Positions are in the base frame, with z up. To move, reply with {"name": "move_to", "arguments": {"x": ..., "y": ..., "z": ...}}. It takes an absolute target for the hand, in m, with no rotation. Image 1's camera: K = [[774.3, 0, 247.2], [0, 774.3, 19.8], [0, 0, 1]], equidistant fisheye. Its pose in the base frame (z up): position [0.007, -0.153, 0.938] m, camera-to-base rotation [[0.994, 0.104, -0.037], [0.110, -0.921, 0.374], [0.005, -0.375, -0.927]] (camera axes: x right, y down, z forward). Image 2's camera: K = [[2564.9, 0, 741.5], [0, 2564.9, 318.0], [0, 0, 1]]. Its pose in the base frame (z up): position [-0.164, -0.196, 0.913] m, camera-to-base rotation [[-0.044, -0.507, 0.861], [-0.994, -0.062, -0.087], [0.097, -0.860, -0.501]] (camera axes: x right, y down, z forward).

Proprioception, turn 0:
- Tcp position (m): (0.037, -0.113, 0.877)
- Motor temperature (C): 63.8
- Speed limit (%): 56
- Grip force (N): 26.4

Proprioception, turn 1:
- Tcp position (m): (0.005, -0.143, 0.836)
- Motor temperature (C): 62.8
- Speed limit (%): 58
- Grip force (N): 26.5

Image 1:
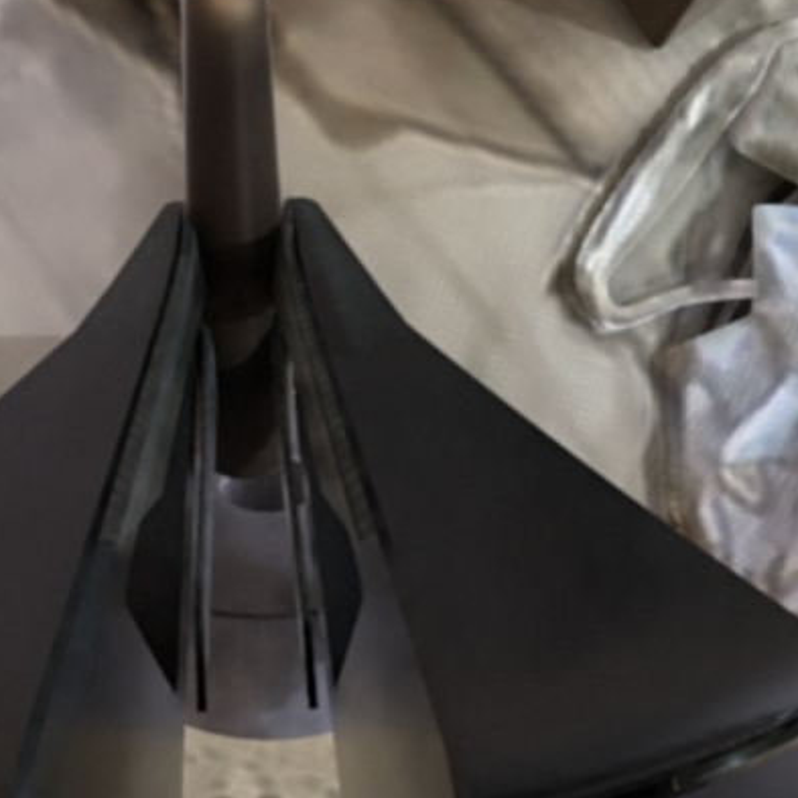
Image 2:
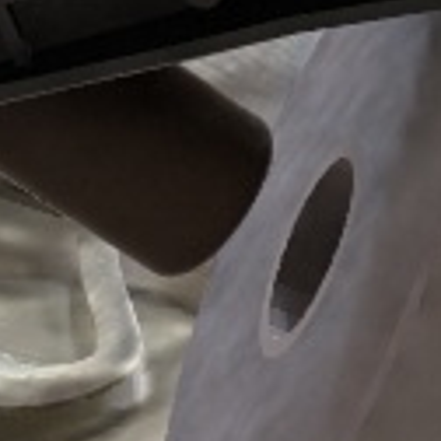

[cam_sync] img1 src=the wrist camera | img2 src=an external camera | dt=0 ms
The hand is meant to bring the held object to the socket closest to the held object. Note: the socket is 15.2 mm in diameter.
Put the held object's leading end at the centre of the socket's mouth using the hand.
{"name": "move_to", "arguments": {"x": 0.009, "y": -0.149, "z": 0.830}}
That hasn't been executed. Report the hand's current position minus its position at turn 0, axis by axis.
(-0.032, -0.030, -0.041)
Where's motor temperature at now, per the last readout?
62.8 C
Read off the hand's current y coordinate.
-0.143 m
